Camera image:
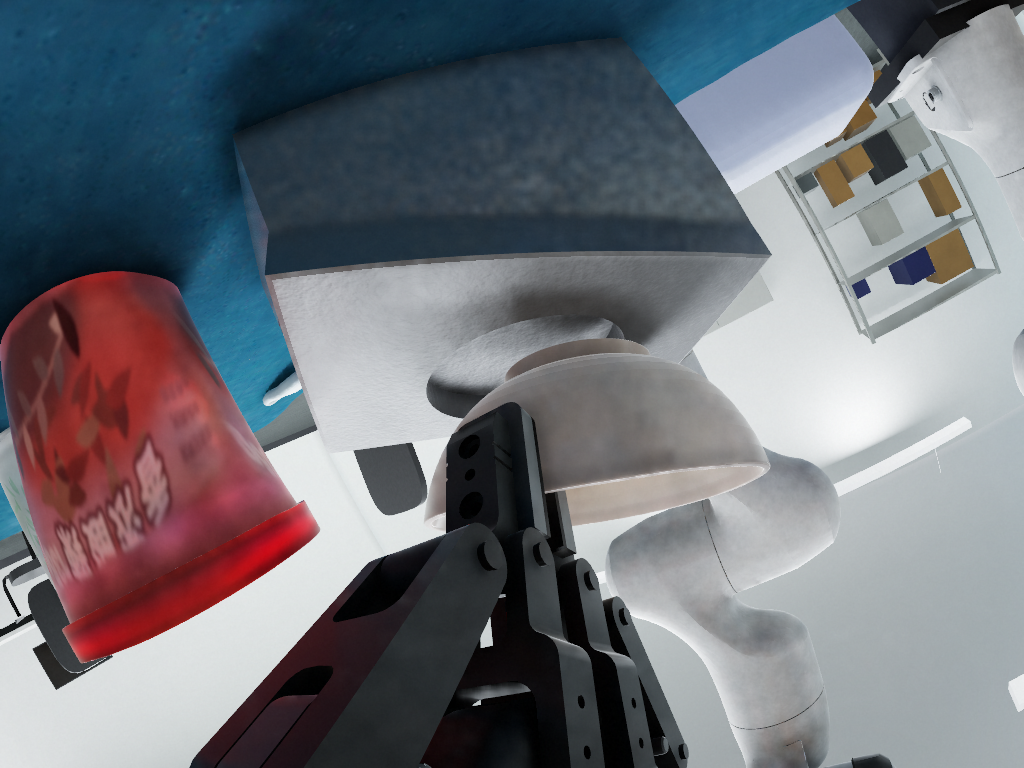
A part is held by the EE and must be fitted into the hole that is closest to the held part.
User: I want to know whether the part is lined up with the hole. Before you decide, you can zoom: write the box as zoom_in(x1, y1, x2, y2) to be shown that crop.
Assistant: zoom_in(380, 130, 820, 570)
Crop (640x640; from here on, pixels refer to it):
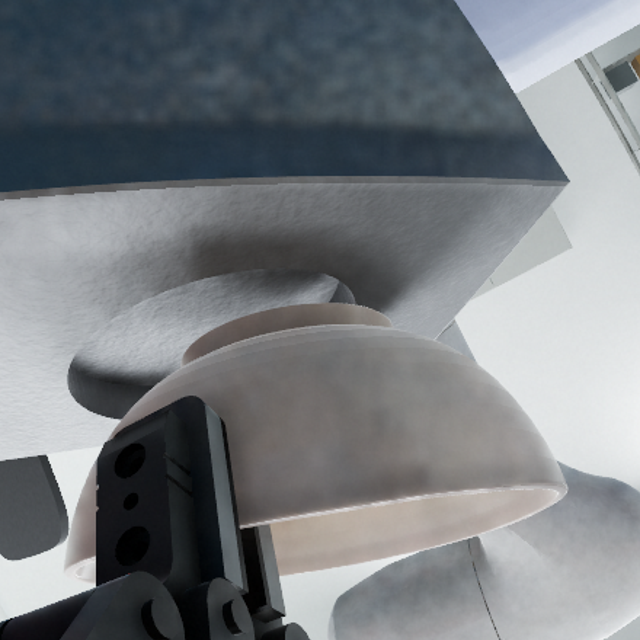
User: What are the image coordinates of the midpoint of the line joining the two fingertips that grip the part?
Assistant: (183, 470)
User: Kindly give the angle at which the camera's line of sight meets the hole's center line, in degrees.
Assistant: 64
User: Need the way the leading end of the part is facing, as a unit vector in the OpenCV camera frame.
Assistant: [-0.11, -0.92, 0.37]
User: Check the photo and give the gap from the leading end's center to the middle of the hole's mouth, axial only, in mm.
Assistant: 7.0
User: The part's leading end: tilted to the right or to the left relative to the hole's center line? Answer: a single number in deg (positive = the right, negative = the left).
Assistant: 9
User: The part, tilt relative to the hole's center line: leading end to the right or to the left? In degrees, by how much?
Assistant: 9° right
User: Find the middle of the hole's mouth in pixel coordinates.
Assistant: (214, 355)
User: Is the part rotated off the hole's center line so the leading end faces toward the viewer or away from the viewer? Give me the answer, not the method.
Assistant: toward
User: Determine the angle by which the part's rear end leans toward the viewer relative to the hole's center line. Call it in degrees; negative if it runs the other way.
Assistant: -3
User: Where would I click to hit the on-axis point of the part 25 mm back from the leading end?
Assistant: (303, 442)
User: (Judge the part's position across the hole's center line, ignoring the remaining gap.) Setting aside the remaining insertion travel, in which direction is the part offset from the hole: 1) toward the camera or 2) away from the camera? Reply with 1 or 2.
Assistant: 1
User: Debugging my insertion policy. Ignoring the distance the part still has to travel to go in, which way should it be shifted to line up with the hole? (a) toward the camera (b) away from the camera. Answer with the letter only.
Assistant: b
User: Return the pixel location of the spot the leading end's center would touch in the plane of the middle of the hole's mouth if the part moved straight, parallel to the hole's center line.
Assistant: (279, 328)
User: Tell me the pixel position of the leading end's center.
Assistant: (287, 351)
